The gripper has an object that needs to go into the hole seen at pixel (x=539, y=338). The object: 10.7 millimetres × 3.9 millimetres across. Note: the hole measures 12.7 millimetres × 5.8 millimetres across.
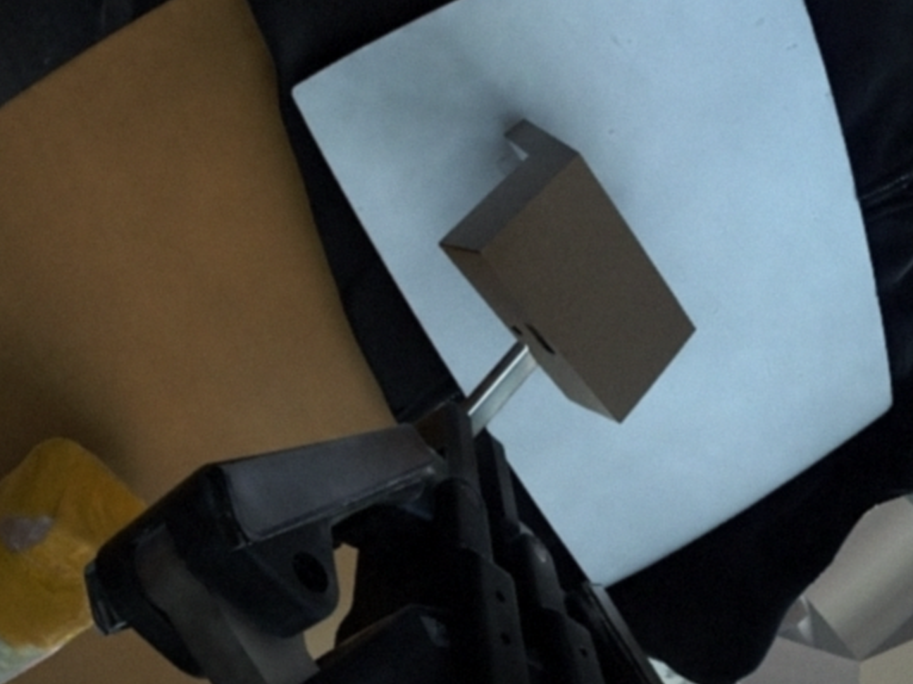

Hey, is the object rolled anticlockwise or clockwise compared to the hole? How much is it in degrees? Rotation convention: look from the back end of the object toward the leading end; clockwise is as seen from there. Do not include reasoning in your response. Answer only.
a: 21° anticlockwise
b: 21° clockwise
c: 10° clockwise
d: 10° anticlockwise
b

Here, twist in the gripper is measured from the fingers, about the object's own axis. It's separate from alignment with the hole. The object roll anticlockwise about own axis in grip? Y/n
No

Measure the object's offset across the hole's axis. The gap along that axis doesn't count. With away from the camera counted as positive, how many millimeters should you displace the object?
4.8 mm

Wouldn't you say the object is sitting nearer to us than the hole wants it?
Yes

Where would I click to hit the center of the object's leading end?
(529, 351)

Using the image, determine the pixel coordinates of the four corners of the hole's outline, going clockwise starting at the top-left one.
(522, 322), (532, 325), (557, 355), (546, 351)

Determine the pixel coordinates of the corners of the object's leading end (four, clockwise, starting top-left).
(517, 338), (527, 344), (540, 364), (530, 358)

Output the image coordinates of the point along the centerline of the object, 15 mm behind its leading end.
(493, 391)

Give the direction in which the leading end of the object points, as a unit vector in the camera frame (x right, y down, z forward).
[0.63, -0.67, 0.39]

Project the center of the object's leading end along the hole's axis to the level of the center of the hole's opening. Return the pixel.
(543, 336)
